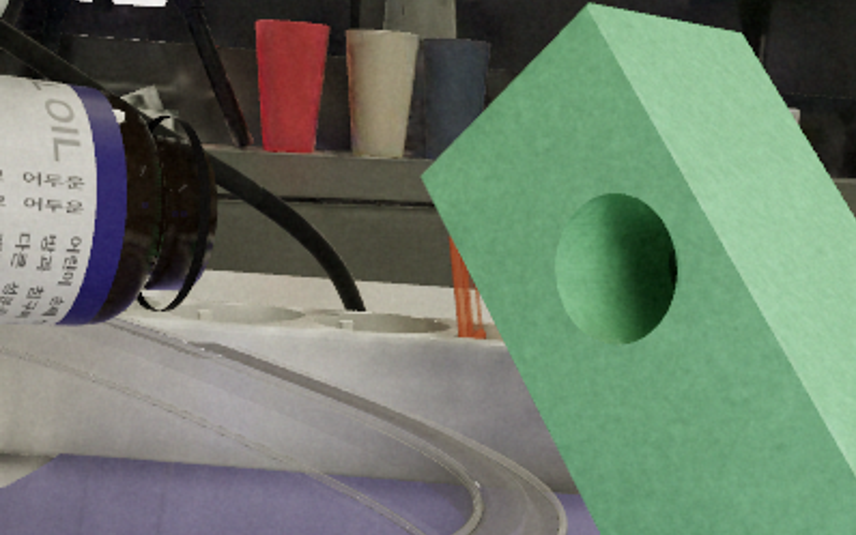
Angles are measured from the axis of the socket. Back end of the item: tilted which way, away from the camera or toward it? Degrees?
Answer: Away from the camera, 10°
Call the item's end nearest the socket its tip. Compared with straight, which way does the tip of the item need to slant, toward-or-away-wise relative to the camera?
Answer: Away from the camera
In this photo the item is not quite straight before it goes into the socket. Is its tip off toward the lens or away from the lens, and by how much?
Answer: Toward the lens, 10°
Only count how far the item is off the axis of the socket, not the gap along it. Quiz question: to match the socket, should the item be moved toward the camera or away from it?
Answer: Away from it
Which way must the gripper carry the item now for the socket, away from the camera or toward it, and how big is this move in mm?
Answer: Away from the camera, 12 mm.
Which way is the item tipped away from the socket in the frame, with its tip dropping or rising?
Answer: dropping
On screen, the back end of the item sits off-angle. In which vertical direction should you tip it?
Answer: Down
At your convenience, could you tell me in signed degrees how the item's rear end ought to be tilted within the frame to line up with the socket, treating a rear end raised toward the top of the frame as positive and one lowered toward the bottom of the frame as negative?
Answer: -5°
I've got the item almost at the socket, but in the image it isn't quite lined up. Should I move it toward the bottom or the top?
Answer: bottom
